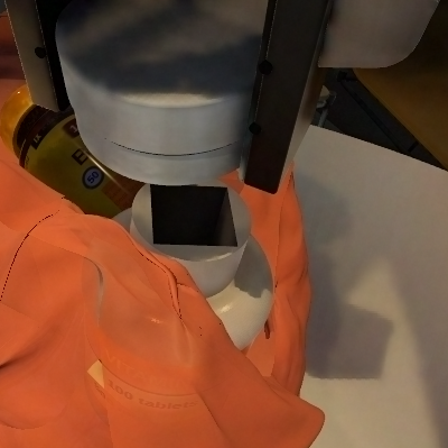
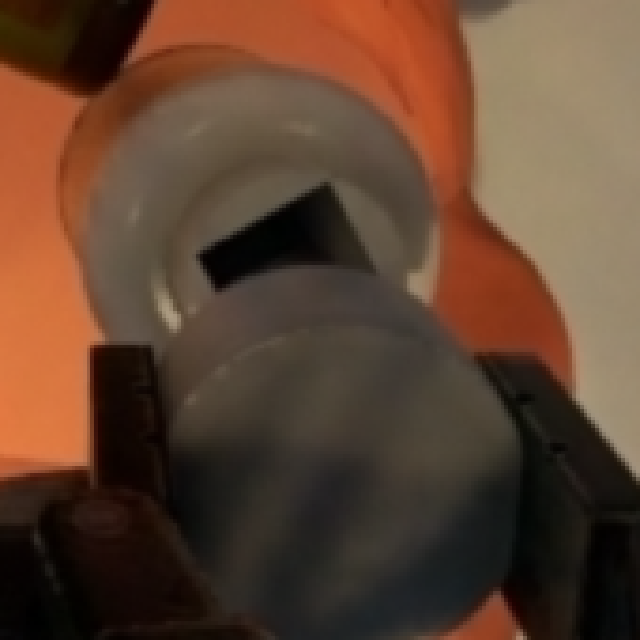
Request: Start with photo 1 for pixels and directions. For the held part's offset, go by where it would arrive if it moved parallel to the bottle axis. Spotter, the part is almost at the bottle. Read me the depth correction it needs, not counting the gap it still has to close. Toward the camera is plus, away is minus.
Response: -6.4 mm
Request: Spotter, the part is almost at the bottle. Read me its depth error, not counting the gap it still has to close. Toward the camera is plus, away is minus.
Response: +6.4 mm
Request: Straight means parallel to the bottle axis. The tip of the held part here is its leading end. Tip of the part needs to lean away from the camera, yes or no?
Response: No
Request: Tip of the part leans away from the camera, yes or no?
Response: Yes
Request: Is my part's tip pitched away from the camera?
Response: Yes.
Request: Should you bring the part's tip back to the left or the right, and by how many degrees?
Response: The left, 6°
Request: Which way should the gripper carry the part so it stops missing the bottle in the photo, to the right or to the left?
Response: It should carry it to the right.
